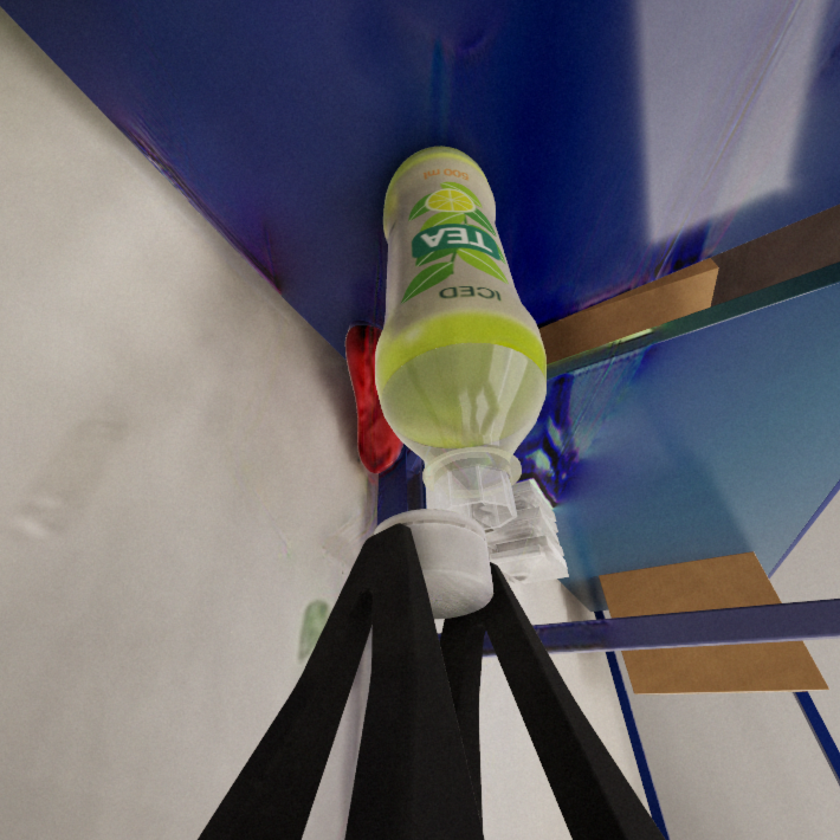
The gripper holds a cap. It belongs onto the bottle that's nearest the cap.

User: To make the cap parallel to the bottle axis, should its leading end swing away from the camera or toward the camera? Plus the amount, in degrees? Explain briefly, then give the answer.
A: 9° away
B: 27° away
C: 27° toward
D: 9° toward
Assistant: Leading end at [428, 539]
10 mm back along its center line: [430, 575]
If it were straight, that would be at [430, 577]
The difference has a component of 1.7 px toward the camera
At about 1.06 px/mm, that's 1.7 / 1.06 = 1.6 mm
Its back end leans asin(1.6 / 10) = 9° that way, so its leading end points away from the camera
So: D
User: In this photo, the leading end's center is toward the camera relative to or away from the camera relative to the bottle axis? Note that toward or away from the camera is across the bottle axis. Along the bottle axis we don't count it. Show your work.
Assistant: Leading end at [428, 539], bottle at [477, 517]
Gap along the axis ≈ 9.2 mm
Pushed straight on, it lands at [427, 508]
Its miss has a component of 12.7 px toward the camera
Scale that way ≈ 1.32 px/mm
Offset = 12.7 / 1.32 = 9.6 mm
So: Toward
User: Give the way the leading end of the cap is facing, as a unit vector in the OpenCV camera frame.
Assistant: [0.01, -0.70, 0.72]
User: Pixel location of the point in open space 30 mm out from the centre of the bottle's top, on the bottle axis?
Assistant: [491, 628]
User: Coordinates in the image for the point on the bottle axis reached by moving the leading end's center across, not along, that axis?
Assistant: [481, 547]
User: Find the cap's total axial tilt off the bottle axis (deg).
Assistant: 9°
